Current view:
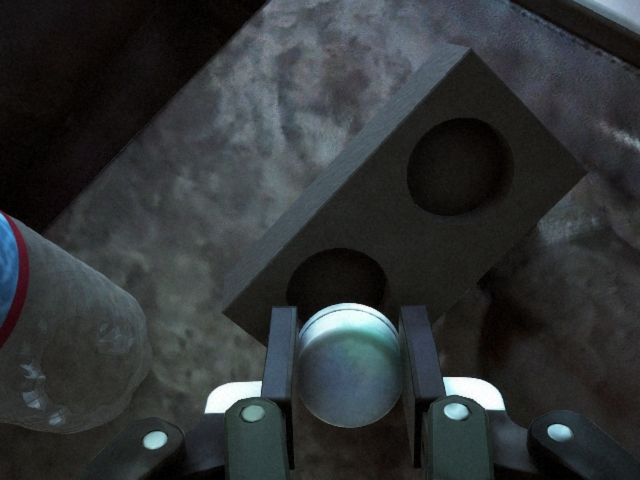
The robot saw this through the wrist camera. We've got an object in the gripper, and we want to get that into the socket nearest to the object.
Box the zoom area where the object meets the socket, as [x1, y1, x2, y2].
[210, 220, 470, 480]
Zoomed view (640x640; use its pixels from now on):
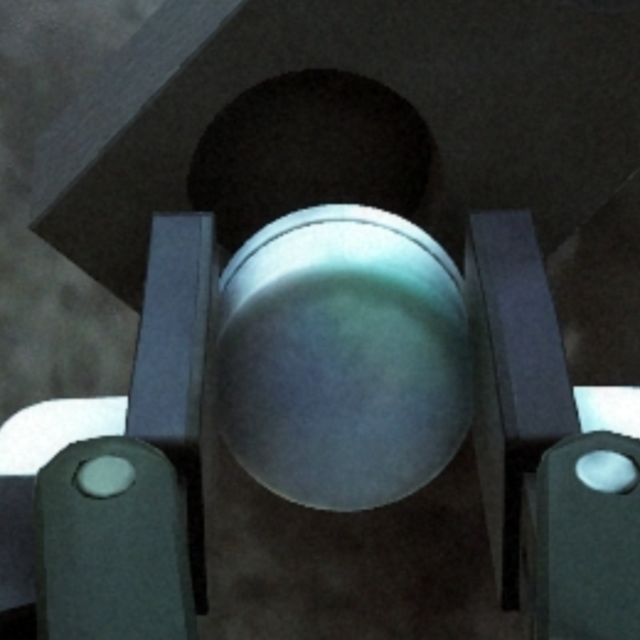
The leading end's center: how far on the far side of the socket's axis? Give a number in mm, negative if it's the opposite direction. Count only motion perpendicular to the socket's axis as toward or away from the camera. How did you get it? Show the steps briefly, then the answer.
Leading end at (341, 330), socket at (316, 191)
Gap along the axis ≈ 14.1 mm
Pushed straight in, it lands at (325, 274)
Its miss has a component of 82.4 px further from the camera
Scale that way ≈ 7.89 px/mm
Offset = 82.4 / 7.89 = 10.4 mm
Answer: +10.4
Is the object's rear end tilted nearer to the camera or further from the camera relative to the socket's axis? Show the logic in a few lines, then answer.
If it were straight, the object would be seen about 28° from end-on
It's seen about 22° from end-on
Its rear end leans 28 - 22 = 6° nearer to the camera, so its leading end points further from the camera
Answer: Nearer
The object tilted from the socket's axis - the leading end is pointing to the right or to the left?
Right
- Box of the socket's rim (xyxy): [187, 69, 444, 307]
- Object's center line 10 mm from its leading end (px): (344, 366)
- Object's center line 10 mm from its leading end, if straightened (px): (353, 375)
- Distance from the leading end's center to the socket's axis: 10.6 mm
